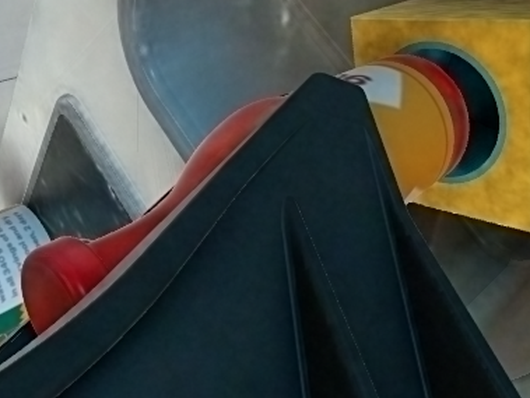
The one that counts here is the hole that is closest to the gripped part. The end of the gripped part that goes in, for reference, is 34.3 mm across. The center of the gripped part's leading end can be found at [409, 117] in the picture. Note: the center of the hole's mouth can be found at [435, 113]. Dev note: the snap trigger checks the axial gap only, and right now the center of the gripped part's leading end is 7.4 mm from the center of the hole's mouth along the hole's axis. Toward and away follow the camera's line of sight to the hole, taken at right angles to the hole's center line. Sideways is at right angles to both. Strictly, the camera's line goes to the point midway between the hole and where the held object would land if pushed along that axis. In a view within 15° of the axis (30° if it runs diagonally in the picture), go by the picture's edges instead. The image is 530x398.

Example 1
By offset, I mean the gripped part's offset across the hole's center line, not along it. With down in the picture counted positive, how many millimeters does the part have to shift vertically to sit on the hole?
2.4 mm

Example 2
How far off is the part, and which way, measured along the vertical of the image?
2.4 mm toward the top

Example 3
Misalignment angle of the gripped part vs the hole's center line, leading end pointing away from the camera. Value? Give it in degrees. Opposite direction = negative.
5

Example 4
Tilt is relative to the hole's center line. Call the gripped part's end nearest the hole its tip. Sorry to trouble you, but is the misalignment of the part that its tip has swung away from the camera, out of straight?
Yes

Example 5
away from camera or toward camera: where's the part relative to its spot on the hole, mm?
away from camera, 2.2 mm

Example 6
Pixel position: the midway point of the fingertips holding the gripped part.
[277, 123]

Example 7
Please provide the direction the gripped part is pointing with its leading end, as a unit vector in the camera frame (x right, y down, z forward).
[0.62, -0.23, 0.75]

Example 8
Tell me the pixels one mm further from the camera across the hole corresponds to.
3.1

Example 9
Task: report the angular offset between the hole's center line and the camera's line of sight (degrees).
35°

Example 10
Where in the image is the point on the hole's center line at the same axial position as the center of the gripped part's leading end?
[420, 122]

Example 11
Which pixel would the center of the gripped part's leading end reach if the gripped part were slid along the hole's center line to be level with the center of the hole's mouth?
[424, 109]
